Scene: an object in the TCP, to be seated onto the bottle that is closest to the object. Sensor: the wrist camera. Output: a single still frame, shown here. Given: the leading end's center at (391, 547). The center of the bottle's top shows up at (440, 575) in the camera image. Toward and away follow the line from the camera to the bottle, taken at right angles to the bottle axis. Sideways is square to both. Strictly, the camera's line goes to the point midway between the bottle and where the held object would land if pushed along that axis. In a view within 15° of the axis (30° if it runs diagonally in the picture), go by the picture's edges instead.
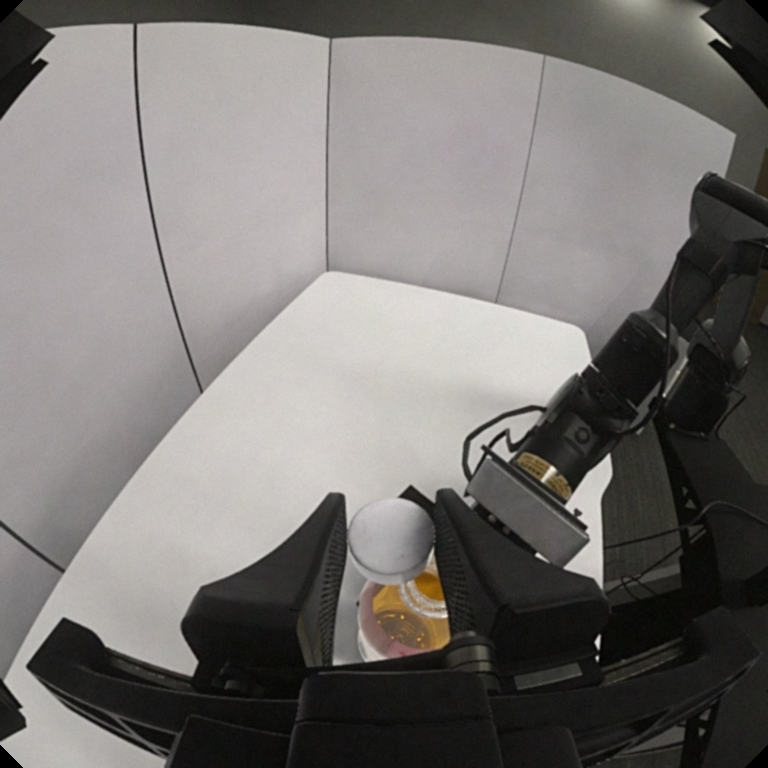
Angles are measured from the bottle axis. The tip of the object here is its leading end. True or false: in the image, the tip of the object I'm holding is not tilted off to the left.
True
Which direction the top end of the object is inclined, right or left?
It is inclined to the left.
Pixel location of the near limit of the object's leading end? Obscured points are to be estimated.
(375, 582)
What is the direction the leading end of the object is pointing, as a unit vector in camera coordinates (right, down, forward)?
[0.04, 0.76, 0.65]
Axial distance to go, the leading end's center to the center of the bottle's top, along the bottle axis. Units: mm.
11.4 mm
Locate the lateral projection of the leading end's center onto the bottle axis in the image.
(446, 565)
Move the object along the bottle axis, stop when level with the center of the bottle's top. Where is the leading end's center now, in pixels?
(389, 558)
